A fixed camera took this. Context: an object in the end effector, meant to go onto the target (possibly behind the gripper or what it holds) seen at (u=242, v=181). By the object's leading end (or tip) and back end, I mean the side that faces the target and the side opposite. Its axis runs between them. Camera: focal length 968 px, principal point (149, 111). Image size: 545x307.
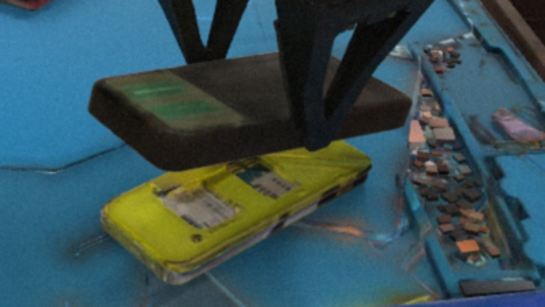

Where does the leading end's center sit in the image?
(247, 115)
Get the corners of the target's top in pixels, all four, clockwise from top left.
(97, 204), (292, 109), (378, 160), (180, 272)
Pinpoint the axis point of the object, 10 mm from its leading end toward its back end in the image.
(252, 93)
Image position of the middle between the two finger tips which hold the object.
(257, 106)
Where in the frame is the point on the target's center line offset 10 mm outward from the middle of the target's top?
(244, 163)
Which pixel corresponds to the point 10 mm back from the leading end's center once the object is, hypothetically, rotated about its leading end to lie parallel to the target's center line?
(249, 94)
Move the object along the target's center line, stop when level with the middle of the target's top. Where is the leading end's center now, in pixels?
(242, 185)
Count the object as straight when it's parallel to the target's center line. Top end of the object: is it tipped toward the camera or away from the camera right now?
away
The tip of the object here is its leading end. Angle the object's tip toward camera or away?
away
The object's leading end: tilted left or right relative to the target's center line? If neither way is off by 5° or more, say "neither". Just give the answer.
left
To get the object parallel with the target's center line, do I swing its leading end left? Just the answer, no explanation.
no
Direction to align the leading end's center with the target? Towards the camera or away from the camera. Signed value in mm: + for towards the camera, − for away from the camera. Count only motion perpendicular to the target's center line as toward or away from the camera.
-2.7
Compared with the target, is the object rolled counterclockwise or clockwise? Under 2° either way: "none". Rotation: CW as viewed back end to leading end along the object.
clockwise
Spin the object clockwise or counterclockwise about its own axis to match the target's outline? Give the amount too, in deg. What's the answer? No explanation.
counterclockwise, 4°
